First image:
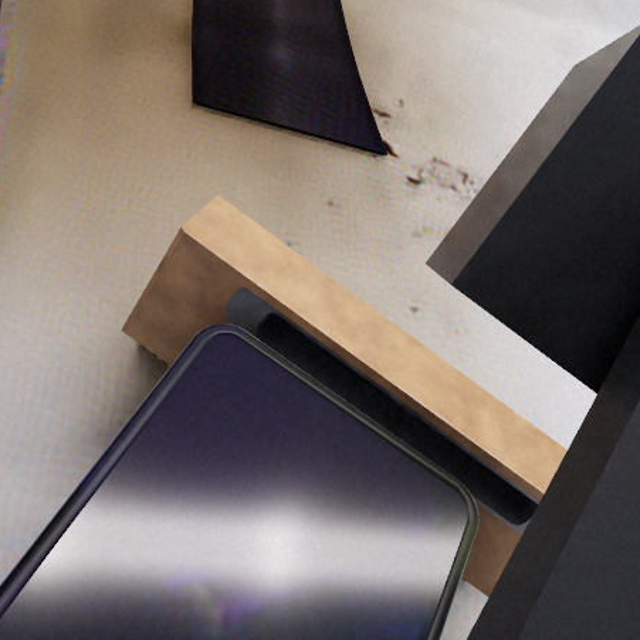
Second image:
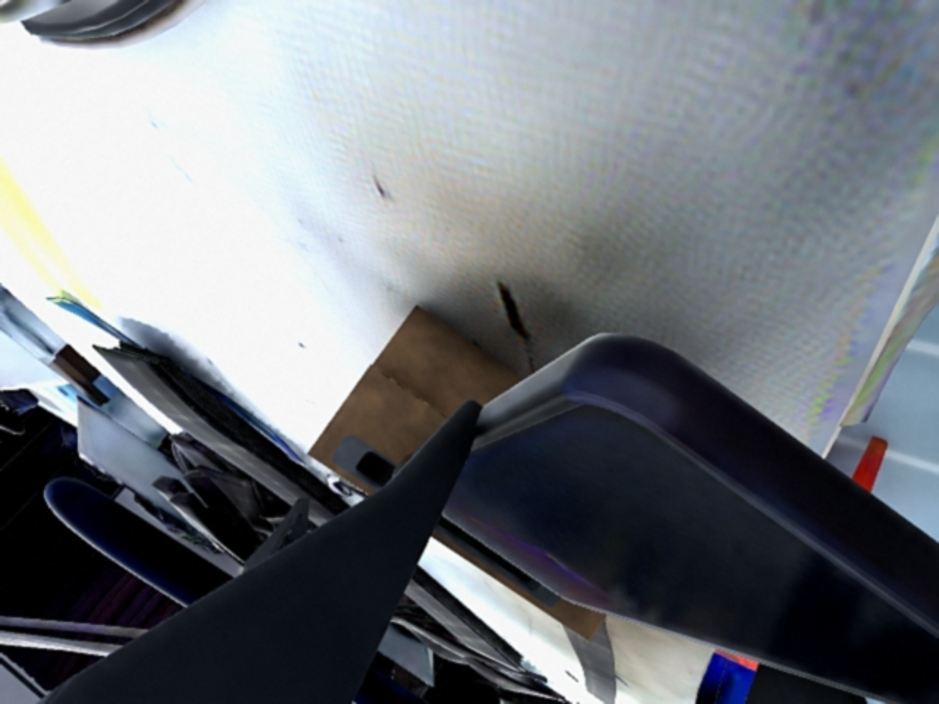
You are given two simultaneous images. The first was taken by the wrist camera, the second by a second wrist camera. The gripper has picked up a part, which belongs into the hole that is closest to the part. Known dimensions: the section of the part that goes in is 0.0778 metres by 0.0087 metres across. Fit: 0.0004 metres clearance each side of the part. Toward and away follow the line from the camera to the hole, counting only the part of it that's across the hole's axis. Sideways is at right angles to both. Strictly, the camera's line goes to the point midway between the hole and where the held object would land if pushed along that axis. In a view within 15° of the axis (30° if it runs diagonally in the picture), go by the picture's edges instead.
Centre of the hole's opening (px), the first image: (395, 420)
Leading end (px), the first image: (347, 411)
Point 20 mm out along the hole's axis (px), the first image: (370, 476)
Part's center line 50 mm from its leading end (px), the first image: (246, 600)
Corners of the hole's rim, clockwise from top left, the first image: (270, 309), (542, 507), (518, 528), (251, 334)
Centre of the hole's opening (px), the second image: (452, 522)
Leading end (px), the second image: (484, 530)
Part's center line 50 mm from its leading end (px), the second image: (534, 533)
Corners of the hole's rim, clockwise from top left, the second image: (368, 448), (549, 570), (535, 593), (352, 471)
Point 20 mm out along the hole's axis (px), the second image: (461, 535)
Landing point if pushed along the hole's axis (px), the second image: (483, 528)
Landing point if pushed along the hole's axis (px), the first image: (351, 404)
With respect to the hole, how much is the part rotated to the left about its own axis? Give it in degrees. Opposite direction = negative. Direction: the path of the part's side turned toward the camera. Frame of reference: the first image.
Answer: -1
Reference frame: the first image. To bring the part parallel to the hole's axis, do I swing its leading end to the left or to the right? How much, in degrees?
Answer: Left, 1°
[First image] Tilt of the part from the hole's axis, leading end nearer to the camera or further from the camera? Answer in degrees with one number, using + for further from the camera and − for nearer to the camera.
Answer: -13
